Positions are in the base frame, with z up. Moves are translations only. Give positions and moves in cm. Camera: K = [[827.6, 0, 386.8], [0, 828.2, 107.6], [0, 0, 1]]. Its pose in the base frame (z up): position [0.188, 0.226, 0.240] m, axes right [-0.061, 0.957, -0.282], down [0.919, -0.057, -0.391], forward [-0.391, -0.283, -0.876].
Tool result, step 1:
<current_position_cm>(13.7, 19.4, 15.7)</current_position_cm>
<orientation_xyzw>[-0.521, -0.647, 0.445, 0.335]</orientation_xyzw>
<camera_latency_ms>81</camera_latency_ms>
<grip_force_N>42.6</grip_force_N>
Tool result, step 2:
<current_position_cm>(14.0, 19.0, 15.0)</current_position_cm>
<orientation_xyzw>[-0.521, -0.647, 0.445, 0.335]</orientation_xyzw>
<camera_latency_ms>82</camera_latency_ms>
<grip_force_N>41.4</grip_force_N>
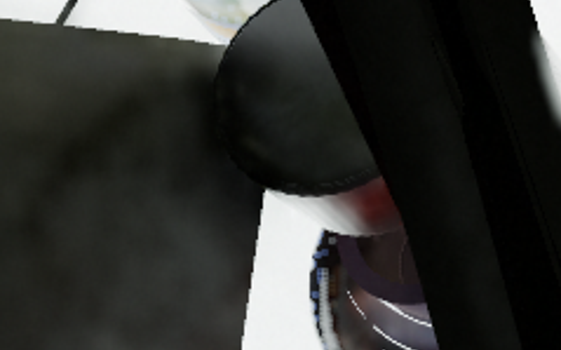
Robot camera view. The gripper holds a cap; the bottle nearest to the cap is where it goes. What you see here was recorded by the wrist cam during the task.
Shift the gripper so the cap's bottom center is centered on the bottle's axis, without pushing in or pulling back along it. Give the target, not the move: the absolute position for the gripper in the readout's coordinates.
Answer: (14.9, 19.4, 15.0)
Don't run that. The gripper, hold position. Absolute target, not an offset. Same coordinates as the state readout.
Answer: (14.0, 19.0, 15.0)
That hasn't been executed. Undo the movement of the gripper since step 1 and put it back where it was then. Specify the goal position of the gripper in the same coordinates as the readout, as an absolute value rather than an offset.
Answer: (13.7, 19.4, 15.7)
